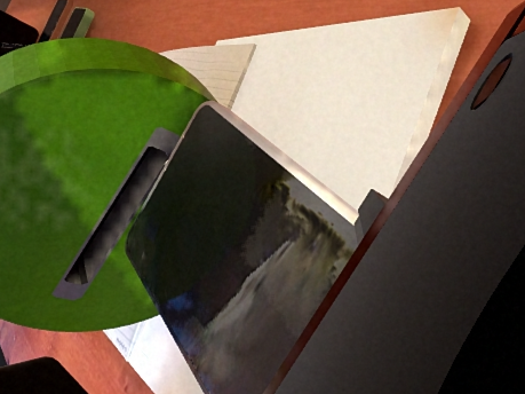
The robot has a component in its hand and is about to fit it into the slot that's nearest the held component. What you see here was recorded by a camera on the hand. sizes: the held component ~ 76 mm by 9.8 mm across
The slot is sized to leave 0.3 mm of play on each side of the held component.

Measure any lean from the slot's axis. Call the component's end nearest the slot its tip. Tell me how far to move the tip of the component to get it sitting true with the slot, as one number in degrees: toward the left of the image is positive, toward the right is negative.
-7°
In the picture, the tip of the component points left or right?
left
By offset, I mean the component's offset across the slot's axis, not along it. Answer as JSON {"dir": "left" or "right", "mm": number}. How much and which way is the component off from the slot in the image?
{"dir": "right", "mm": 27.4}
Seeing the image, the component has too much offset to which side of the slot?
The right
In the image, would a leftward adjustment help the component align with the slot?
Yes
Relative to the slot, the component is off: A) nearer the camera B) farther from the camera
A
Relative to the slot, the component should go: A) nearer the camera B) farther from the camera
B
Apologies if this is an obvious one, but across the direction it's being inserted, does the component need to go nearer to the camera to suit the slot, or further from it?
further
